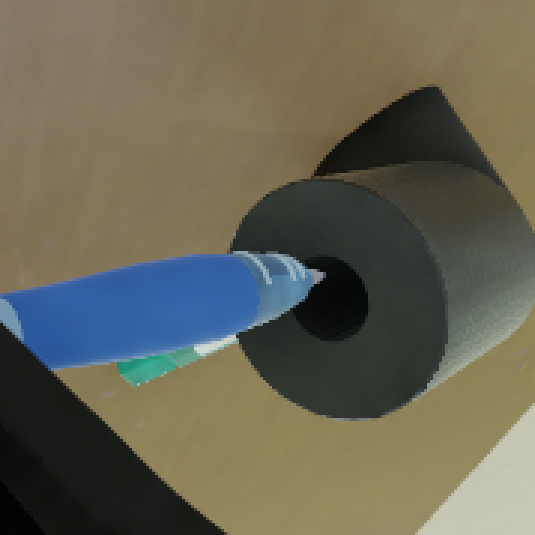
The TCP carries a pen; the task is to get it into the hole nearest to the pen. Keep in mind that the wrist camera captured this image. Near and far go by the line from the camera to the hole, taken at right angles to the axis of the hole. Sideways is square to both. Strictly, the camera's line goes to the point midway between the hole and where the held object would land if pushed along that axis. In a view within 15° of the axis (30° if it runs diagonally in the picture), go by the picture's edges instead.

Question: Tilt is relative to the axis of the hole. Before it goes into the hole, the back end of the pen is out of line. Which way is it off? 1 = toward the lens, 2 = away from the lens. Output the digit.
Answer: 2

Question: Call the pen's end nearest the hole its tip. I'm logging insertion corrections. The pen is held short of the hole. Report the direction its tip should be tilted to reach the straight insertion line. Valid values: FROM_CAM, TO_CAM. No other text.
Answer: FROM_CAM

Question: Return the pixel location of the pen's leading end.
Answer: (322, 274)

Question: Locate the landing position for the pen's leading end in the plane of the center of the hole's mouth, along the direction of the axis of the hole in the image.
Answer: (347, 266)

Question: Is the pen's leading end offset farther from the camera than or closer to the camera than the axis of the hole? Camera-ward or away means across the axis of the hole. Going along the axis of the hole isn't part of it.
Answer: Closer

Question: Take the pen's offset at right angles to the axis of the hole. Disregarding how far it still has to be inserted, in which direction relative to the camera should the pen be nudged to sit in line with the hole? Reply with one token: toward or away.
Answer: away

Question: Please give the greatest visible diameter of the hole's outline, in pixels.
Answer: 89

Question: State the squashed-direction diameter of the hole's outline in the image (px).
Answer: 75

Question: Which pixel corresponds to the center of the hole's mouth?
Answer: (327, 298)

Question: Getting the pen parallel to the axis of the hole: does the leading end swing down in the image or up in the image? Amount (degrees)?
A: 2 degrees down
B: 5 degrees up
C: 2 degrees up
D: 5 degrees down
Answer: B

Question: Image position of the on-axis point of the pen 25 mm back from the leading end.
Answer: (198, 298)

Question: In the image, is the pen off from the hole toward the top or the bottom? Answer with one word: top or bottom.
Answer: top

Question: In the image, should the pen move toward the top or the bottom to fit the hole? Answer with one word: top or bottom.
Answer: bottom

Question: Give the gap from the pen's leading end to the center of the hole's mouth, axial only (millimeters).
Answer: 9.3

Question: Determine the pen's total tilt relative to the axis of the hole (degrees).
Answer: 16
